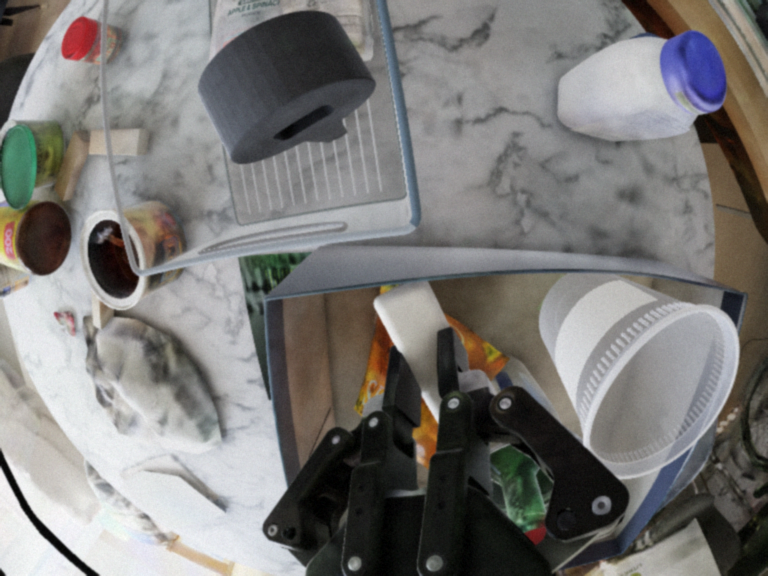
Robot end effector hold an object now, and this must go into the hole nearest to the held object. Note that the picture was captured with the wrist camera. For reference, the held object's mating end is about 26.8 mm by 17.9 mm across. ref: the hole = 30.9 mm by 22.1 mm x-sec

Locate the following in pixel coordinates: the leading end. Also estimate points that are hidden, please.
(397, 287)

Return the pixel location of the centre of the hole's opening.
(304, 123)

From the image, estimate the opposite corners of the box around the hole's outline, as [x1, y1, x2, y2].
[270, 102, 336, 140]

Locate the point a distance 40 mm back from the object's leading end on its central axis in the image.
(432, 358)

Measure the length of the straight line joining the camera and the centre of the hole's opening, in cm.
17.5 cm

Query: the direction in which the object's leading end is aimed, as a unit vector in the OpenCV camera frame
[-0.45, -0.87, -0.20]

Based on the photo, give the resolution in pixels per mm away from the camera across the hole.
0.5

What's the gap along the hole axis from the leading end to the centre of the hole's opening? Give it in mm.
90.2 mm

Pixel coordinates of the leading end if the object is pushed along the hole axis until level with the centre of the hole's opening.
(301, 112)

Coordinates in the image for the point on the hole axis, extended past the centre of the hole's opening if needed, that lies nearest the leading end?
(390, 279)

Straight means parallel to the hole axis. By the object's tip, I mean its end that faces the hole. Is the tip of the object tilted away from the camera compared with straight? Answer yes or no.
yes

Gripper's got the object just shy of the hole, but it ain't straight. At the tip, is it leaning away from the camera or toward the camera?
Away

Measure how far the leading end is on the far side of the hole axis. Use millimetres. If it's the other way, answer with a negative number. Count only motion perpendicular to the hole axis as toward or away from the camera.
-18.7

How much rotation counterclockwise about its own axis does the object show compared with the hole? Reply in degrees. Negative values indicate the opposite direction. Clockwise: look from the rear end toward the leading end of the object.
-17

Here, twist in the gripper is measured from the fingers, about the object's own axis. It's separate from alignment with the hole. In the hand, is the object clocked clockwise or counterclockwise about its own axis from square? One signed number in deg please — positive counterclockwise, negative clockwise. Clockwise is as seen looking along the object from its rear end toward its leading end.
-28
